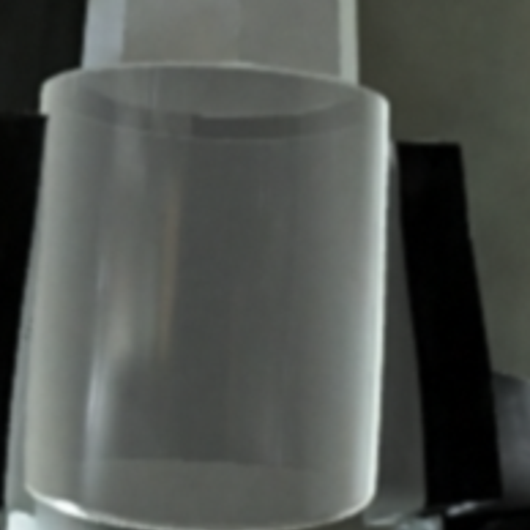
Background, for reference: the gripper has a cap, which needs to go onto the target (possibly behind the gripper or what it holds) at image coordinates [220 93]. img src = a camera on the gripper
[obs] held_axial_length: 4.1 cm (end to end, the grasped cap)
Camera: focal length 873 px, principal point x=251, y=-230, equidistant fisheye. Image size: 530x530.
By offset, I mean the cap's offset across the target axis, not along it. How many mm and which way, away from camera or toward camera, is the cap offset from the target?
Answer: 2.9 mm toward the camera.
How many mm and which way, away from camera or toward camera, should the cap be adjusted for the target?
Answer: 2.9 mm away from the camera.
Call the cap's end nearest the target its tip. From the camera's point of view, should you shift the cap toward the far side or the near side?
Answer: The far side
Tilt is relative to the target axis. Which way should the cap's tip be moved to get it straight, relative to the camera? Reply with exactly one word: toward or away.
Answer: toward
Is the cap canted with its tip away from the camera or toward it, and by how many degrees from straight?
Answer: Tip away from the camera, 2.3°
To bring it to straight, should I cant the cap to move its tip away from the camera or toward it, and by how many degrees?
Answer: Tip toward the camera, 2.3°
